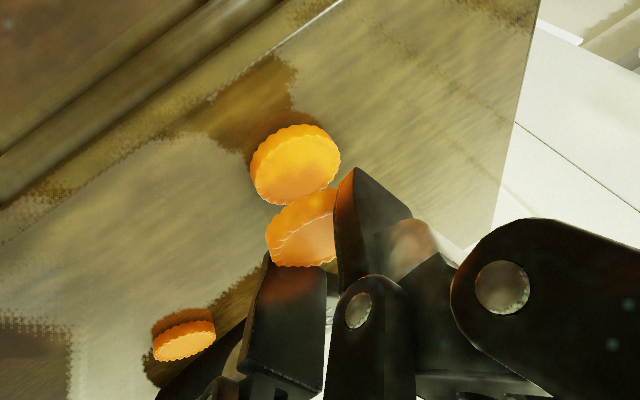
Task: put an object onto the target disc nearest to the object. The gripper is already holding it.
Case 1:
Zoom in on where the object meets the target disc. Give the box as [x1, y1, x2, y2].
[180, 100, 380, 300]
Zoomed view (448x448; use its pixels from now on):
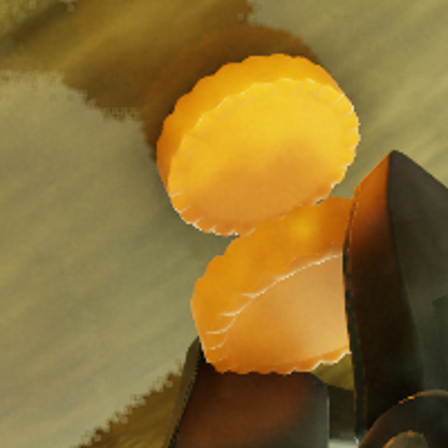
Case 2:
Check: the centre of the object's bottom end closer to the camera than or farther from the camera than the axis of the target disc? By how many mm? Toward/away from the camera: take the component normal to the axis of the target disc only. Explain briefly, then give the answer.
Leading end at x=308, y=272, target disc at x=268, y=165
Gap along the axis ≈ 23.2 mm
Pushed straight on, it lands at x=246, y=158
Its miss has a component of 17.3 px closer to the camera
Scale that way ≈ 4.42 px/mm
Offset = 17.3 / 4.42 = 3.9 mm
Answer: 3.9 mm closer
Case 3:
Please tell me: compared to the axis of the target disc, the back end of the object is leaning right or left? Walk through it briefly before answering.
Leading end at x=308, y=272
10 mm back along its center line: x=336, y=338
If it were straight, that would be at x=341, y=333
The difference has a component of 7.0 px left
At about 8.12 px/mm, that's 7.0 / 8.12 = 0.9 mm
Its back end leans asin(0.9 / 10) = 5° that way, so its leading end points right
Answer: Left
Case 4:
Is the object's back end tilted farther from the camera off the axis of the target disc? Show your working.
Leading end at x=308, y=272
10 mm back along its center line: x=336, y=338
If it were straight, that would be at x=341, y=333
The difference has a component of 2.3 px farther from the camera
At about 3.66 px/mm, that's 2.3 / 3.66 = 0.6 mm
Its back end leans asin(0.6 / 10) = 3° that way, so its leading end points closer to the camera
Answer: Yes
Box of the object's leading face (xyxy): [189, 192, 419, 337]
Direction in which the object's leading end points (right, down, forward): [-0.35, -0.77, 0.53]
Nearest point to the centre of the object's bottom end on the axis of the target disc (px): x=332, y=277
